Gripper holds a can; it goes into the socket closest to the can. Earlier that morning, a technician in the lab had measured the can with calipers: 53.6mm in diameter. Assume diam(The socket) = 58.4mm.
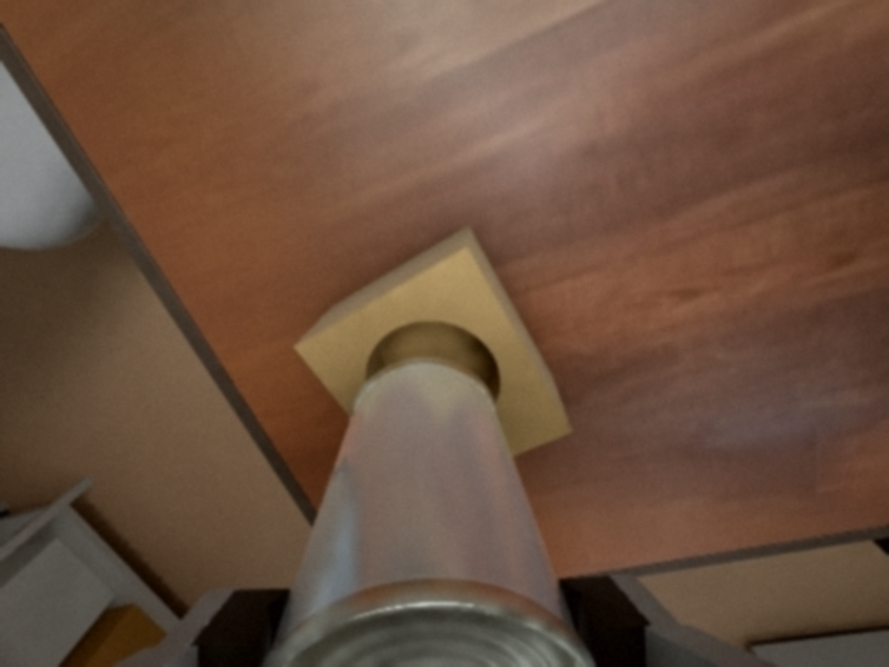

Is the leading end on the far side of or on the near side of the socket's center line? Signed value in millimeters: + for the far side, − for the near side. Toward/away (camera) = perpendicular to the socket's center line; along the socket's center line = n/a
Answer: 0

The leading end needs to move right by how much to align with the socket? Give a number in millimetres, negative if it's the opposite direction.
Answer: 0

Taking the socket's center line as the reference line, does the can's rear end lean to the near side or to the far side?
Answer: near side

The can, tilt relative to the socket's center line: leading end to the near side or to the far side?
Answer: far side

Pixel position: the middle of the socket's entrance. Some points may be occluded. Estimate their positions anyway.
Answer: [432, 383]

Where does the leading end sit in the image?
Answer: [424, 425]

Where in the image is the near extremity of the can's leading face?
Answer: [436, 357]

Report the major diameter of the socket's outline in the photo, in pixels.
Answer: 135

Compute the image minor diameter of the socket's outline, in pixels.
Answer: 116

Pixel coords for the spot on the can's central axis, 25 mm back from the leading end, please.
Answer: [425, 468]

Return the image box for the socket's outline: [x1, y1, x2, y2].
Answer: [365, 320, 500, 437]

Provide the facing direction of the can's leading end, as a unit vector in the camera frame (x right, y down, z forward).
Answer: [-0.05, -0.30, 0.95]

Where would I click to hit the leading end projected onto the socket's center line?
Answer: [424, 425]

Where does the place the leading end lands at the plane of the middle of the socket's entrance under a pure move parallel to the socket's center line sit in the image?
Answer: [432, 383]
